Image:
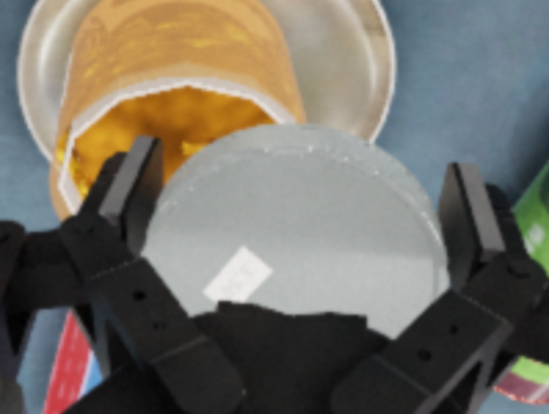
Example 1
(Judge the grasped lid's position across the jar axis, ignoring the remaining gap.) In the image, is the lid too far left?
No
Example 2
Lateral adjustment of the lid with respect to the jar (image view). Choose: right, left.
Left
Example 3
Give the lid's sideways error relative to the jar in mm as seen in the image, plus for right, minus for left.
+29.7 mm
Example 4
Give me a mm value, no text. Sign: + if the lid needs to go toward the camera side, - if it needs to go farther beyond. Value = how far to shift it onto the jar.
9.3
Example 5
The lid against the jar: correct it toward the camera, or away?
toward the camera
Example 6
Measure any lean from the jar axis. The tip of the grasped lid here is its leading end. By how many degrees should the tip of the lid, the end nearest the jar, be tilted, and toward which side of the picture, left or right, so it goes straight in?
9° to the left
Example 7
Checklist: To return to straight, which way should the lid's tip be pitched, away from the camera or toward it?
The tip should be pitched 15° toward the camera.
